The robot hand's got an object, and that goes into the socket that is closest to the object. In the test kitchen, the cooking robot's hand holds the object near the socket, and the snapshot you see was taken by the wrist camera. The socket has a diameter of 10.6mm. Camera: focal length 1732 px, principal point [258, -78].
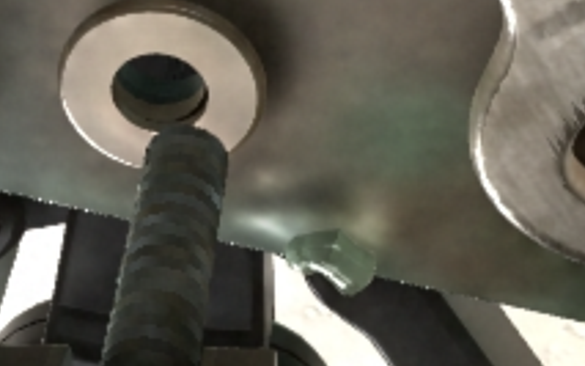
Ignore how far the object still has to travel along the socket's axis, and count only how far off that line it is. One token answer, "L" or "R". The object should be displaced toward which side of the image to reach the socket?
L
